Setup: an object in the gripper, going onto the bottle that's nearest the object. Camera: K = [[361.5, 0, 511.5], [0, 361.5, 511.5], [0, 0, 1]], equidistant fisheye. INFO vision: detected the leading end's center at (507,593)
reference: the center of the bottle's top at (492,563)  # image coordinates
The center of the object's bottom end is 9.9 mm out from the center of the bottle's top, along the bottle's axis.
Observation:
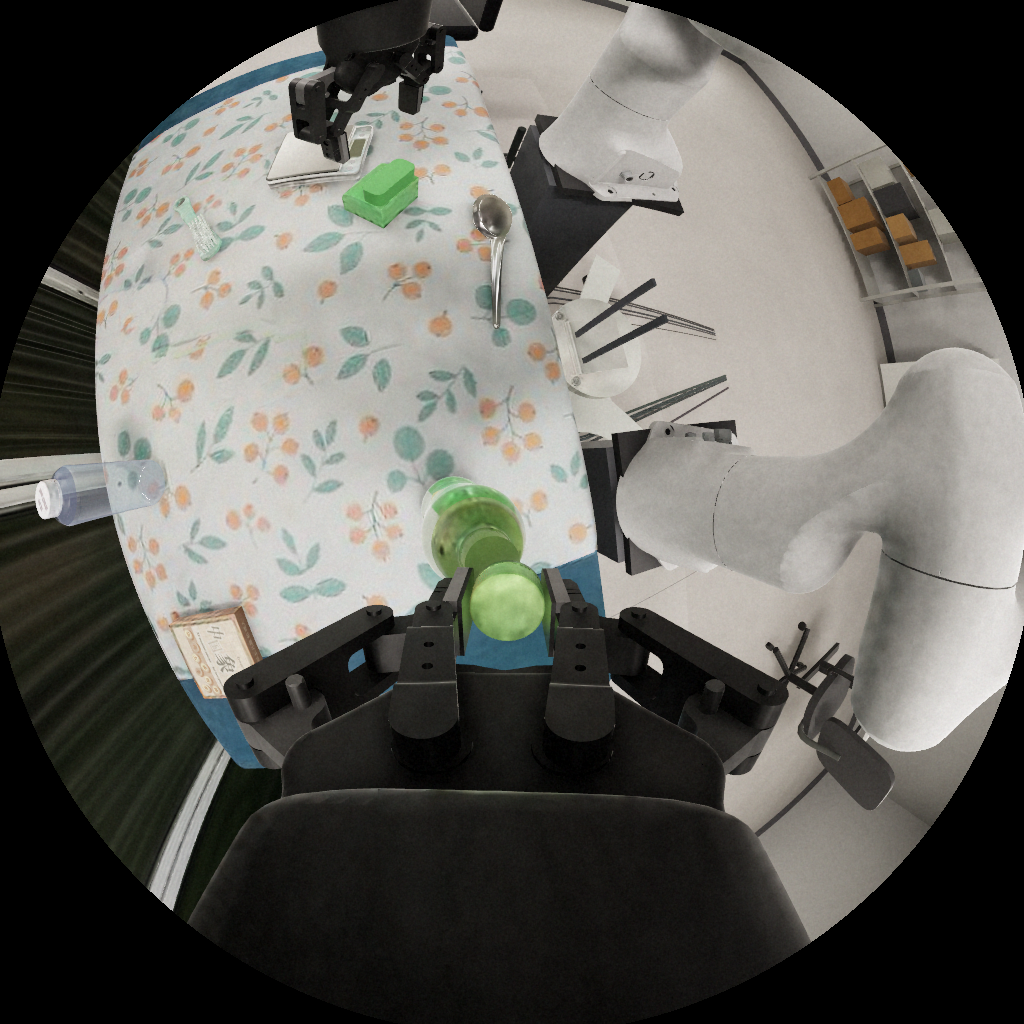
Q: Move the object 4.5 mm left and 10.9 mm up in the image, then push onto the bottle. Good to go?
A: Not yet. Tilt the object's back end 14° right, pivoting on its leading end. Then make that move, and guide it straight on.
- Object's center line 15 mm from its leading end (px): (507,607)
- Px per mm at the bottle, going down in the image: 2.1
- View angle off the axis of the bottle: 20°
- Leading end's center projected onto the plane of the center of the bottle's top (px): (502,585)
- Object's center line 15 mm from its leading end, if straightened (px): (516,606)
